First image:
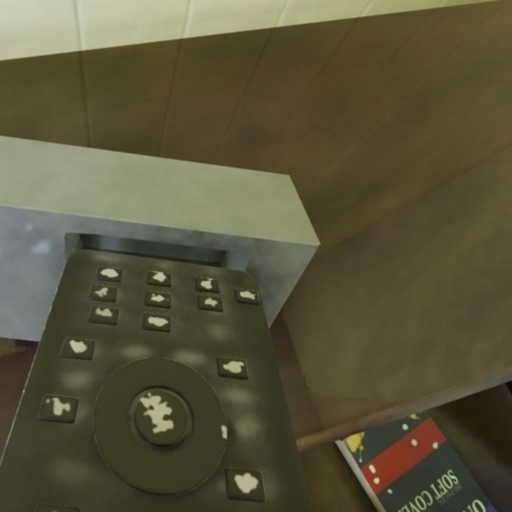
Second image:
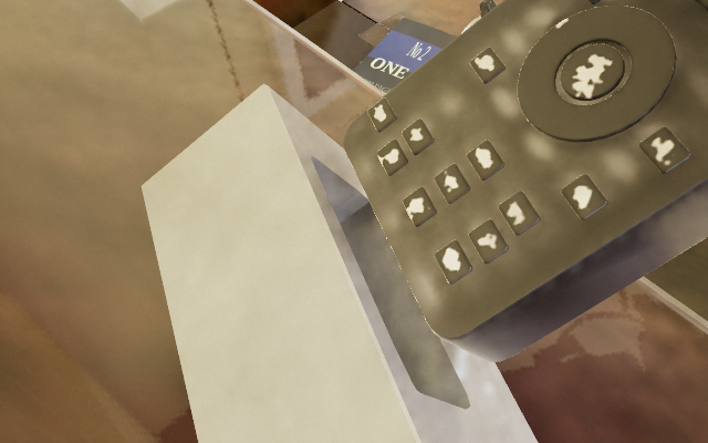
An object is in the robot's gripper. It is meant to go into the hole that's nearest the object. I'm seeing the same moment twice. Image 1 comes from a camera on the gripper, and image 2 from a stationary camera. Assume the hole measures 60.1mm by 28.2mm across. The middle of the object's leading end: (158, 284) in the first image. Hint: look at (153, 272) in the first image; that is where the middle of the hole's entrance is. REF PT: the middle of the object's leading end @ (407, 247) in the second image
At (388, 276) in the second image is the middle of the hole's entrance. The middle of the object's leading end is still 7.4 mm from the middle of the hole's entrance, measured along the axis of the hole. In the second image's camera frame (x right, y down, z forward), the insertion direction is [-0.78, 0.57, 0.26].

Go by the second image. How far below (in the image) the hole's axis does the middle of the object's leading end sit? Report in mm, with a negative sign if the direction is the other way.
-2.7
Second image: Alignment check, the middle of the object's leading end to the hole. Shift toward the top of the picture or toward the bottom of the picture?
down
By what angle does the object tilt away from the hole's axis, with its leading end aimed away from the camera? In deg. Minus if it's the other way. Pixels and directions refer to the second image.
1.1
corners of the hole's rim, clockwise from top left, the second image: (307, 152), (371, 200), (476, 413), (414, 390)
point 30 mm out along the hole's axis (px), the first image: (149, 349)
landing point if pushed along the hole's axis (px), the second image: (379, 267)
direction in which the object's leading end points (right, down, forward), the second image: [-0.77, 0.57, 0.28]
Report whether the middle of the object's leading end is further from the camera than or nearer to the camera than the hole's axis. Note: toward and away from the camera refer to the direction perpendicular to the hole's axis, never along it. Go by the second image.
nearer
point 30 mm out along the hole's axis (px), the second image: (506, 195)
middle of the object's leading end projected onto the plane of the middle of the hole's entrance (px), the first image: (159, 267)
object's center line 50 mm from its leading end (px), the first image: (152, 450)
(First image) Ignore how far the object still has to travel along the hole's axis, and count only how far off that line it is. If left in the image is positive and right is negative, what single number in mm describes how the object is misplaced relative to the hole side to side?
-1.8 mm
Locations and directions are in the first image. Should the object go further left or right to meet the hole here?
left
